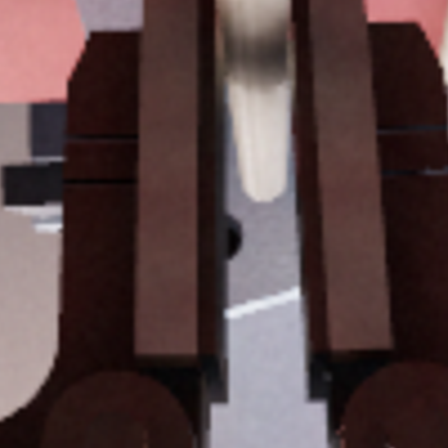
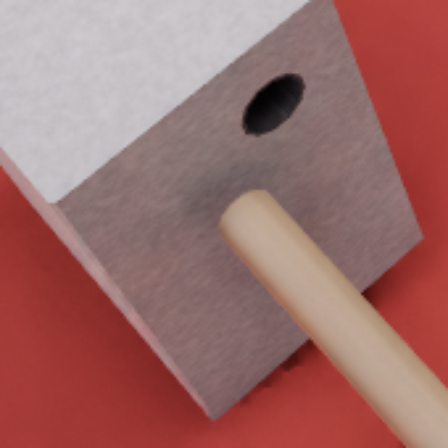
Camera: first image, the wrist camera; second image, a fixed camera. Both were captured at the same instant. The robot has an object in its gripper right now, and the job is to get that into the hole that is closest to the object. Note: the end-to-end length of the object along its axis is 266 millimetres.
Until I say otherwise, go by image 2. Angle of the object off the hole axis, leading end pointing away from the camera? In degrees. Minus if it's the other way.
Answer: -3.4
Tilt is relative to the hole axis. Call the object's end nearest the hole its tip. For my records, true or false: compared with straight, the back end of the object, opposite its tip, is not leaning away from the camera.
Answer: False
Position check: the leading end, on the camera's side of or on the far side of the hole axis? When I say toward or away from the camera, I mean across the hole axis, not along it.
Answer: far side
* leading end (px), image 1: [263, 179]
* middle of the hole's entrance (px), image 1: [216, 236]
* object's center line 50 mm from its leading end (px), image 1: [259, 104]
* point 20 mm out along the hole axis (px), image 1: [211, 226]
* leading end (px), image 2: [241, 210]
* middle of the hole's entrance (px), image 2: [273, 104]
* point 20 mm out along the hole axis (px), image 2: [392, 224]
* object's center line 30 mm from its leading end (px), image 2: [423, 413]
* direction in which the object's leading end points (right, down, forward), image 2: [-0.67, -0.59, 0.46]
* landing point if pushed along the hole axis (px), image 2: [218, 186]
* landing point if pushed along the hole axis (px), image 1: [263, 182]
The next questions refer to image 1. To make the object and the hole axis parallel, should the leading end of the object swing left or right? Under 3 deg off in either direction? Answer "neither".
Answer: neither
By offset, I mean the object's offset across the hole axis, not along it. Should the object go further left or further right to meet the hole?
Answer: left
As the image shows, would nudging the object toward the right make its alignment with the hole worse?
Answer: Yes
